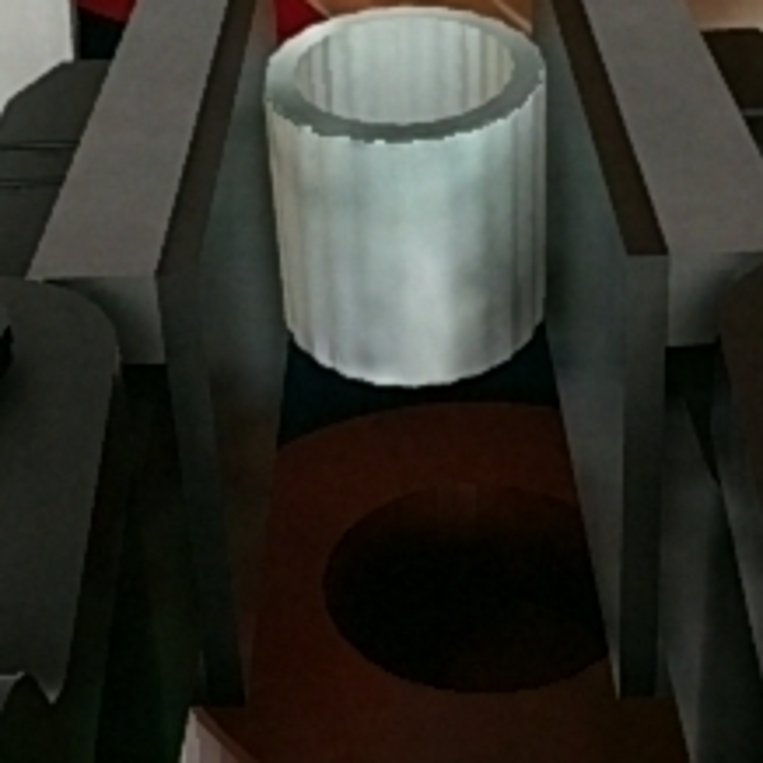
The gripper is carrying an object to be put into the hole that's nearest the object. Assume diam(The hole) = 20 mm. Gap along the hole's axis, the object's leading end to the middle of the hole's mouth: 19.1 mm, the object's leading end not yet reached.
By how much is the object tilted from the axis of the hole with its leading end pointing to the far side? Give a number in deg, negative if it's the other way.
6
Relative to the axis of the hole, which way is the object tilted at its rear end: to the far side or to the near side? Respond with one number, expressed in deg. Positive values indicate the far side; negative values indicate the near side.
-6
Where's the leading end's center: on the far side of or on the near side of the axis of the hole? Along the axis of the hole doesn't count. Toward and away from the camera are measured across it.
Far side
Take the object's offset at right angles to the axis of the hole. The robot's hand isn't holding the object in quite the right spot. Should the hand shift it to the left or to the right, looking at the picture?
It should shift it to the right.
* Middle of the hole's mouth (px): (479, 579)
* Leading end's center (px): (413, 309)
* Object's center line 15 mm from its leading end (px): (403, 92)
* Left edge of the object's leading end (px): (283, 312)
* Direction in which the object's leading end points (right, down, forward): [0.07, 0.84, 0.53]
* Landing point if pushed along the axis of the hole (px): (421, 561)
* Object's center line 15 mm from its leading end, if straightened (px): (406, 80)
